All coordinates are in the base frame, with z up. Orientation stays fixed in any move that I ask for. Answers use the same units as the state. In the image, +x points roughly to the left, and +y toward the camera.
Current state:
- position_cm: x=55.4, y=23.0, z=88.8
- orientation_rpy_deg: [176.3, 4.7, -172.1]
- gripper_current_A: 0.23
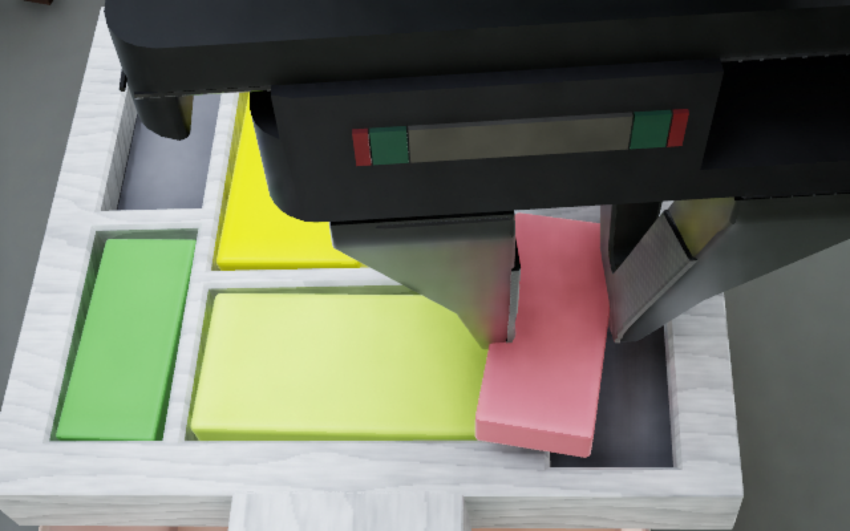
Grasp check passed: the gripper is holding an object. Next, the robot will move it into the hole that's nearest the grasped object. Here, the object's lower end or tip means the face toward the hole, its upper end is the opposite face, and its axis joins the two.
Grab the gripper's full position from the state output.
x=55.4, y=23.0, z=88.8
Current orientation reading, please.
[176.3, 4.7, -172.1]
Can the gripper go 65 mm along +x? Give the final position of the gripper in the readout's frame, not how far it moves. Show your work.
Now at x=55.4, y=23.0, z=88.8
Move by x=6.5, y=0.0, z=0.0
x: 55.4 + 6.5 = 61.9
y: 23.0 + 0.0 = 23.0
z: 88.8 + 0.0 = 88.8
Answer: x=61.9, y=23.0, z=88.8
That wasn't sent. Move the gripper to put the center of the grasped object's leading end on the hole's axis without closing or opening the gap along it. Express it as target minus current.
x=-1.0, y=-0.2, z=0.0
